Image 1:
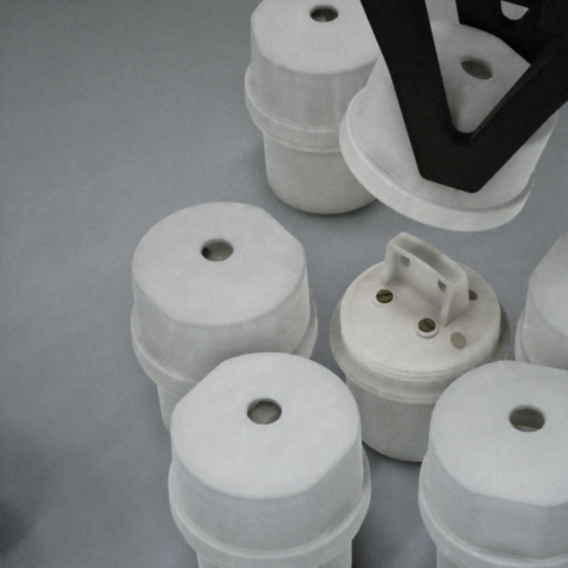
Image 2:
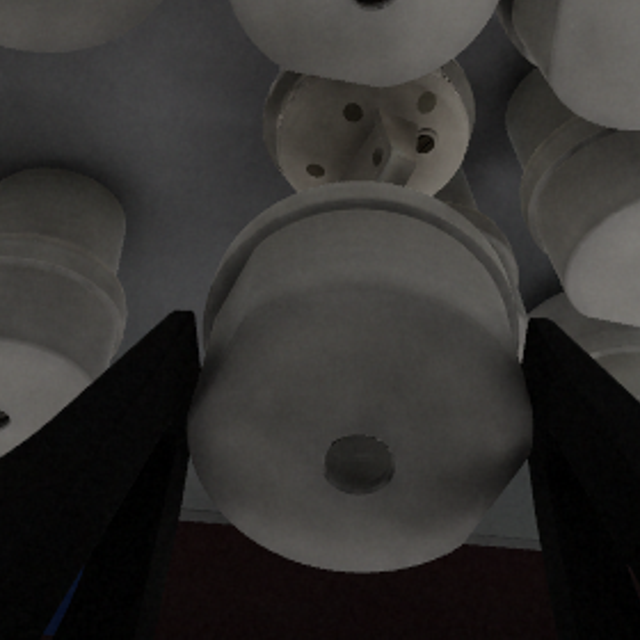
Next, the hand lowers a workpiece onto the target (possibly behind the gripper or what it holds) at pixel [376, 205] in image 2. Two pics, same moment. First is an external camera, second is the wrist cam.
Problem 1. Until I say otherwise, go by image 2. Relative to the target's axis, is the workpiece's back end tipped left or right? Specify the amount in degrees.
4° left
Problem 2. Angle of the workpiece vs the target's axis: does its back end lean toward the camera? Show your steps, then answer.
If it were straight, the workpiece would be seen about 52° from end-on
It's seen about 34° from end-on
Its back end leans 52 - 34 = 18° toward the camera, so its leading end points away from the camera
Final answer: yes
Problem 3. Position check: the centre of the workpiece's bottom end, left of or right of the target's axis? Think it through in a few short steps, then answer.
Leading end at (360, 320), target at (376, 205)
Gap along the axis ≈ 26.8 mm
Pushed straight on, it lands at (346, 209)
Its miss has a component of 30.3 px left
Scale that way ≈ 5.08 px/mm
Offset = 30.3 / 5.08 = 6.0 mm
Final answer: left
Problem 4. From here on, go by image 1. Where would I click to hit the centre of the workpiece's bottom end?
(433, 161)
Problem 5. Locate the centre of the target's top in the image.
(427, 252)
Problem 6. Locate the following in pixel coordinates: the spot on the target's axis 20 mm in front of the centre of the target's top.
(428, 196)
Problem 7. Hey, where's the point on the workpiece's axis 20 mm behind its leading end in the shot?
(461, 101)
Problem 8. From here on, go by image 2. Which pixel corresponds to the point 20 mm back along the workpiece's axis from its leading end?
(359, 403)
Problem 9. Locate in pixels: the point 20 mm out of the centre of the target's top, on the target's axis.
(390, 284)
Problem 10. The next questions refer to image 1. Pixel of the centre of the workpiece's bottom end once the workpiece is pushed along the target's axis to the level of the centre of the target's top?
(431, 237)
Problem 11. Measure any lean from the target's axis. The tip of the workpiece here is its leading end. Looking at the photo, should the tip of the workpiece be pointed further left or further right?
It should be pointed further right.
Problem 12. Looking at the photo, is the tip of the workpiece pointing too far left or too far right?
It's pointing too far left.
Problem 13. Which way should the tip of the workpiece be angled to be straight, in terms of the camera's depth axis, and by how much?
Away from the camera, 3°
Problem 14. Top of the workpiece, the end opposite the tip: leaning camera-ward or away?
Away
